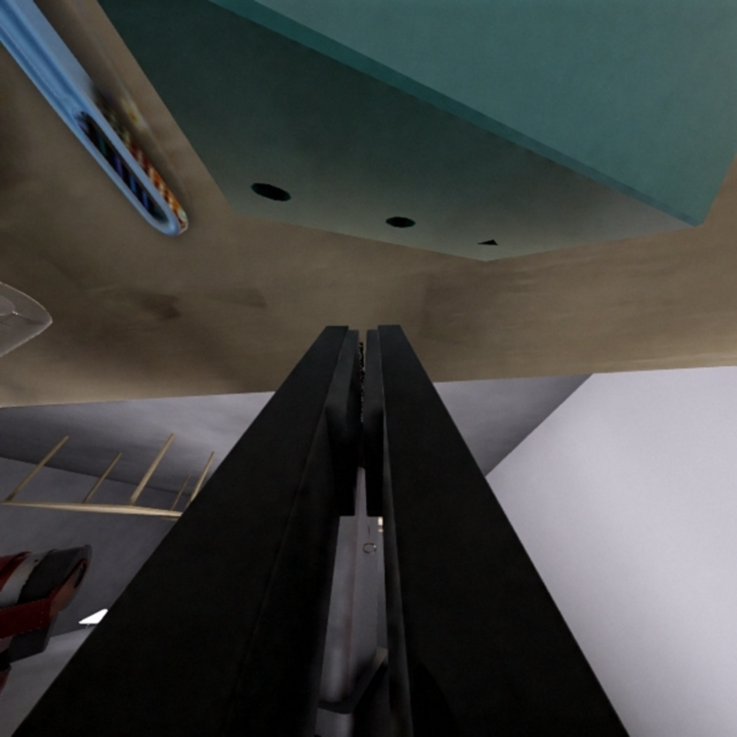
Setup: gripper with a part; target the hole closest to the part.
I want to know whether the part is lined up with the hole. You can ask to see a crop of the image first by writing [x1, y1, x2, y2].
[210, 130, 500, 420]
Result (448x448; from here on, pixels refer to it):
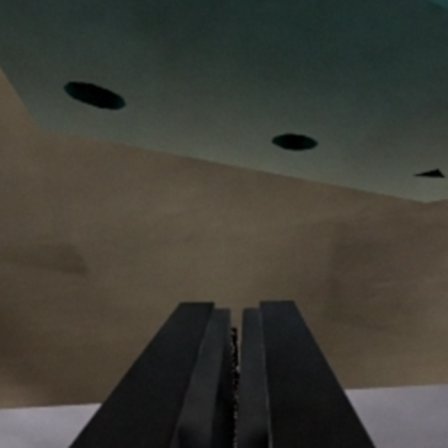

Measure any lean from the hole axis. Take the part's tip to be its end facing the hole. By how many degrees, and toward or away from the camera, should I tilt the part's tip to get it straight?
15 degrees, away from the camera.

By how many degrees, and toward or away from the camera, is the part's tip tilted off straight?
15 degrees, toward the camera.

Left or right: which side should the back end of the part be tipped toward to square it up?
Left

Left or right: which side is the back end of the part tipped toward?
Right
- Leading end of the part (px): [234, 327]
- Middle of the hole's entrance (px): [294, 142]
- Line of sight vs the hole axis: 73 degrees
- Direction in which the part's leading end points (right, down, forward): [-0.02, -0.85, -0.53]
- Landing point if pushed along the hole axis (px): [248, 137]
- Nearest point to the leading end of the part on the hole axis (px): [273, 330]
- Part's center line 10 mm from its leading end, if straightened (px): [230, 378]
